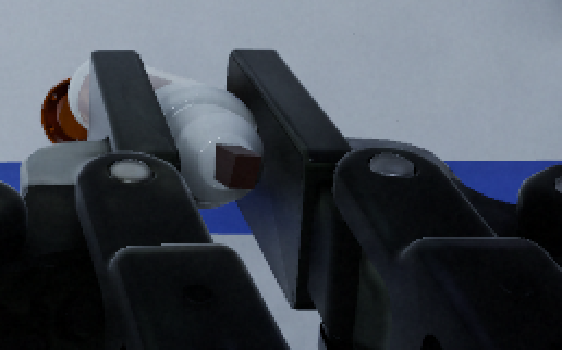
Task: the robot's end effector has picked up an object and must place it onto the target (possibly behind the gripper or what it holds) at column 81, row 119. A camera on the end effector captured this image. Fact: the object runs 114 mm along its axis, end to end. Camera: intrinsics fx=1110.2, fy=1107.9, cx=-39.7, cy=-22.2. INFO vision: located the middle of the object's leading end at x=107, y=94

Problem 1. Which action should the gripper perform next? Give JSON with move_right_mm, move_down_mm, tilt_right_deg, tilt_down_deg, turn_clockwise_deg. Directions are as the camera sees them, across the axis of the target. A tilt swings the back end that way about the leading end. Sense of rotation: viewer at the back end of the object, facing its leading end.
{"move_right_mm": -5.6, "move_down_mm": 5.9, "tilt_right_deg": -5, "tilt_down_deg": 1, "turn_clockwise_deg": 0}
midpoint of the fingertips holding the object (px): x=178, y=111
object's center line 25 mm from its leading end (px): x=126, y=105
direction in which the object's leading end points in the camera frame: [-0.01, 0.02, 1.00]
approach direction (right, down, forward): [0.07, 0.01, 1.00]
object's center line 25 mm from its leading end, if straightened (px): x=115, y=107
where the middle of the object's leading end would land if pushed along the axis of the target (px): x=106, y=92
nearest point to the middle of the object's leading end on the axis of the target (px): x=82, y=121
